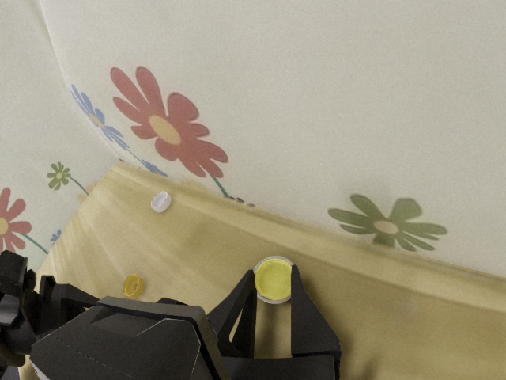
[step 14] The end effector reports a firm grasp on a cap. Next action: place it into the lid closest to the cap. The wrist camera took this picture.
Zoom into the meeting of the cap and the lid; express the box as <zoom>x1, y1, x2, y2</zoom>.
<zoom>220, 230, 350, 360</zoom>
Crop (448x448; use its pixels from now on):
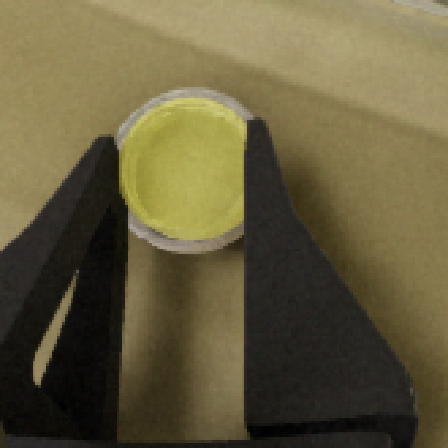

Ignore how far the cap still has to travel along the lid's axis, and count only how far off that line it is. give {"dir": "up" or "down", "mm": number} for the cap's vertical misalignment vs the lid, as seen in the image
{"dir": "down", "mm": 6.8}

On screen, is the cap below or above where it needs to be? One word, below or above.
below

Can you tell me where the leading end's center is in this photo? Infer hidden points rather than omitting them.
x=196, y=175

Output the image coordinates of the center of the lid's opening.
x=183, y=164

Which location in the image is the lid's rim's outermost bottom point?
x=186, y=241

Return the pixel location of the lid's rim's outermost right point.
x=261, y=151

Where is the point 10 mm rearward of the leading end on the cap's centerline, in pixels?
x=187, y=166

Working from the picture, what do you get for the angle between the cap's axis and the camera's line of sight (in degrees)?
16 degrees

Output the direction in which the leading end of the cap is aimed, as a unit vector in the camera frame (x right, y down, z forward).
[0.29, 0.55, 0.78]

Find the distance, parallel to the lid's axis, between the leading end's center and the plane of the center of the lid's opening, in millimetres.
10.4 mm

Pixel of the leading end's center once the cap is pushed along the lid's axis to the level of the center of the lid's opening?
x=208, y=188

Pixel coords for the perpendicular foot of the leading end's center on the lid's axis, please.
x=169, y=150
